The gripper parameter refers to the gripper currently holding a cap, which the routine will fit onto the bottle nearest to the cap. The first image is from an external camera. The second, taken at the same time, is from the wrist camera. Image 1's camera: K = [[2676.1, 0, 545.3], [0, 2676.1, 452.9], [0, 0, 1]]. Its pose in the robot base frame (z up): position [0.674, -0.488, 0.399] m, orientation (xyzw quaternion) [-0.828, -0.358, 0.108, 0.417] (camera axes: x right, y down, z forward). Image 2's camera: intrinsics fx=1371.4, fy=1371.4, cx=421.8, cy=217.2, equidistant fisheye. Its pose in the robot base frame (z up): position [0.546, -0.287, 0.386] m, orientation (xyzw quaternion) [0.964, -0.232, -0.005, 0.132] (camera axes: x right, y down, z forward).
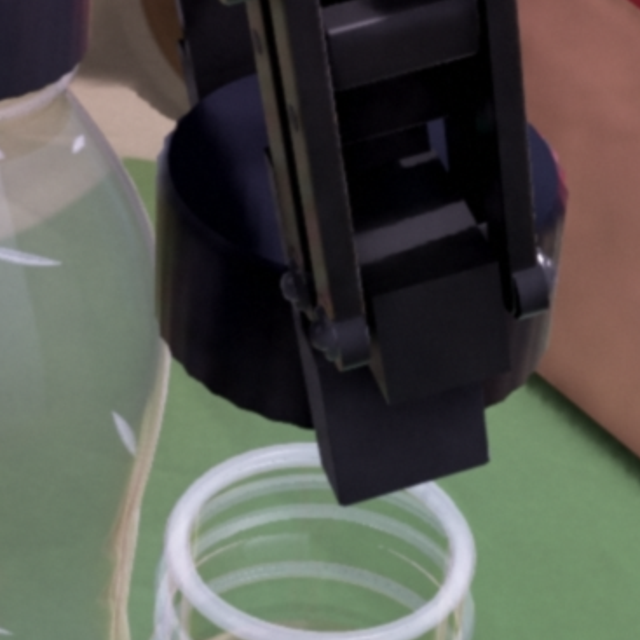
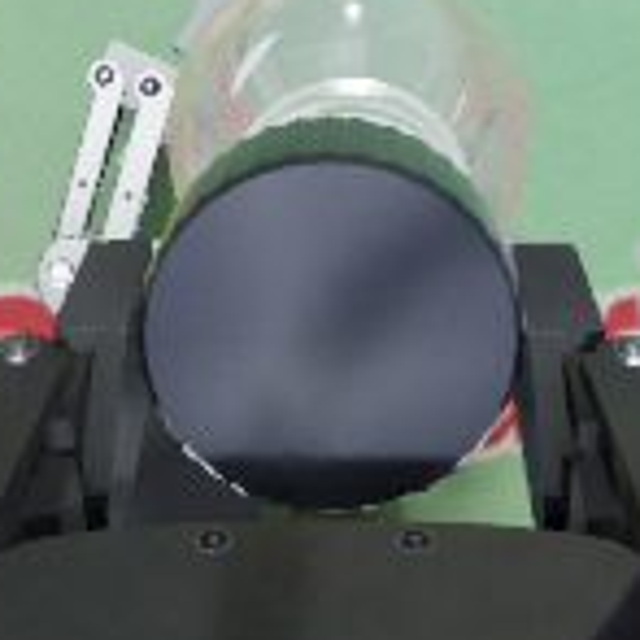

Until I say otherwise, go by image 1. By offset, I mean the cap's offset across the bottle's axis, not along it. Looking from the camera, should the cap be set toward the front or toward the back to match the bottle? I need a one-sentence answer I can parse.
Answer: It should be set toward the front.
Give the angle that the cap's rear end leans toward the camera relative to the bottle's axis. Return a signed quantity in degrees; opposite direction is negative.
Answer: 0
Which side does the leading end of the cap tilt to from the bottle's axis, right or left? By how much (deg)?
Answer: 1 deg right
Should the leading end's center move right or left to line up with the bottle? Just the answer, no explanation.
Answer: Left
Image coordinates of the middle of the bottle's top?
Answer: [321, 537]
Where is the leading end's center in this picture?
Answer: [354, 310]
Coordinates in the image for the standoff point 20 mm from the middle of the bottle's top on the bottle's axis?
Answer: [334, 392]
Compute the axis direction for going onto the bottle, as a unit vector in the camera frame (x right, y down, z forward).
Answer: [-0.12, 0.77, 0.63]
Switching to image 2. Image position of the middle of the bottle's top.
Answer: [348, 236]
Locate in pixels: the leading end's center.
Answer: [332, 288]
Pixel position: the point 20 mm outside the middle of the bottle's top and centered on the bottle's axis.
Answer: [348, 281]
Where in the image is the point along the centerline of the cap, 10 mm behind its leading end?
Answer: [331, 318]
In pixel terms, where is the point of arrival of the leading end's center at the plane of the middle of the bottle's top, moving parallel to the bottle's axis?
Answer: [335, 222]
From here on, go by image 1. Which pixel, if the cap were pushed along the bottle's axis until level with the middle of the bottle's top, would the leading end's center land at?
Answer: [334, 524]
